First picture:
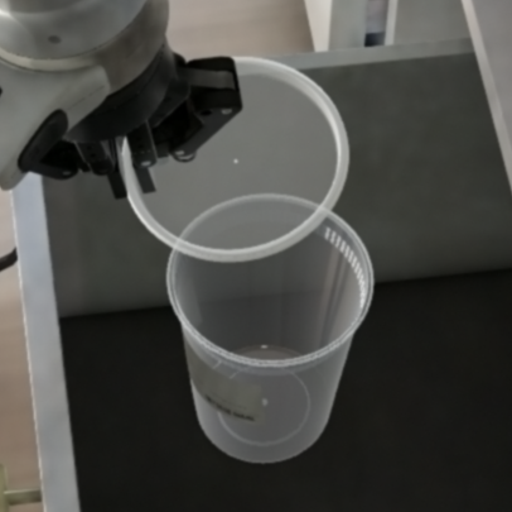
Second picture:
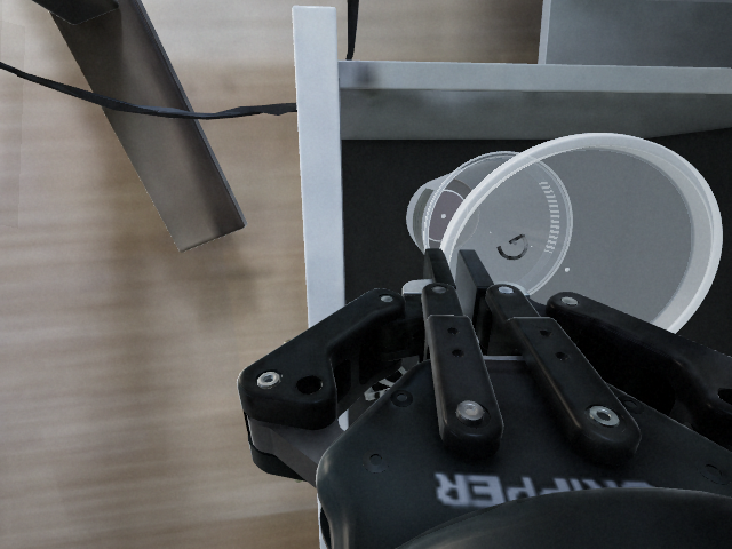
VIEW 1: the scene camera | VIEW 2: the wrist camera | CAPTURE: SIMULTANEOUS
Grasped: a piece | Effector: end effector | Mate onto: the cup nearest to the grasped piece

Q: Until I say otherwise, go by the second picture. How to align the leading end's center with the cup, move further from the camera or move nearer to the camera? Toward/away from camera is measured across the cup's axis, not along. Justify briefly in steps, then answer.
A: The second picture: leading end at (566, 268), cup at (499, 232)
The first picture: leading end at (235, 161), cup at (270, 276)
Let g be the gap along the axis, d the offset away from the second picture's camera, and s the offset downward in the second picture
s ≈ 7.7 mm
In the second picture it looks 32.5 mm out along the axis: 0.45 g + 0.89 d - 0.03 s = 32.5
In the first picture it looks 59.2 mm out along the axis: 0.56 g - 0.11 d - 0.82 s = 59.2
Solving: g = 113.0 mm, d = -20.4 mm
Final answer: Further
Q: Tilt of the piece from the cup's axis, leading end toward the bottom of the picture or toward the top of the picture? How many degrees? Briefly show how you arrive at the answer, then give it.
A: Leading end at (566, 268)
10 mm back along its center line: (577, 277)
If it were straight, that would be at (581, 273)
The difference has a component of 4.8 px toward the bottom of the picture
At about 2.38 px/mm, that's 4.8 / 2.38 = 2.0 mm
Its back end leans asin(2.0 / 10) = 12° that way, so its leading end points toward the top of the picture
Final answer: Up, 12°
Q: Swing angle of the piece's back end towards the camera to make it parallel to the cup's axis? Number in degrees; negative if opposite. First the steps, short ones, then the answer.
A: Leading end at (566, 268)
10 mm back along its center line: (577, 277)
If it were straight, that would be at (581, 273)
The difference has a component of 1.8 px nearer to the camera
At about 2.08 px/mm, that's 1.8 / 2.08 = 0.9 mm
Its back end leans asin(0.9 / 10) = 5° that way, so its leading end points further from the camera
Final answer: -5
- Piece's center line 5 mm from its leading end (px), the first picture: (234, 156)
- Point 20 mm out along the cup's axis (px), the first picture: (271, 256)
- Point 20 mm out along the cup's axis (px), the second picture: (512, 236)
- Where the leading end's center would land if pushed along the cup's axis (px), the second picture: (472, 235)
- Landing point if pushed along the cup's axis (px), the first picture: (233, 282)
